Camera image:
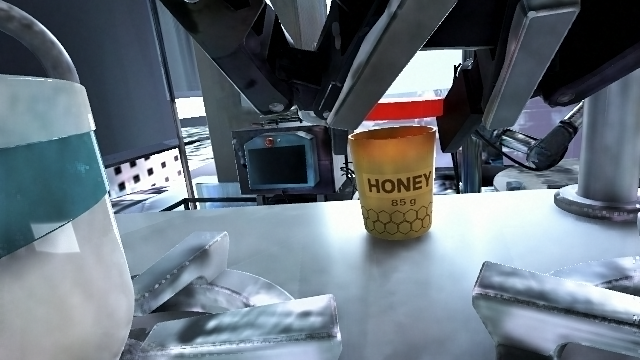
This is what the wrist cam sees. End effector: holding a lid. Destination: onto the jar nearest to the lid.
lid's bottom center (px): (390, 115)
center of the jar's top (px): (390, 131)
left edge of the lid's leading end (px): (339, 117)
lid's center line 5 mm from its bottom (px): (390, 105)
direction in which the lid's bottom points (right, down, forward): [0.05, 0.97, 0.25]
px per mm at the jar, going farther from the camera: 0.3
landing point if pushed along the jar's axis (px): (391, 133)
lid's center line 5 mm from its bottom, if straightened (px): (389, 105)
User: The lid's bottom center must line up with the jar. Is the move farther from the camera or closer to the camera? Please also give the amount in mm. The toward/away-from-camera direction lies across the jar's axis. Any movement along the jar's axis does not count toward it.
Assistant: Hard to tell from this view: probably between 5.0 mm farther and 21.0 mm farther. A closer look or another angle would help.
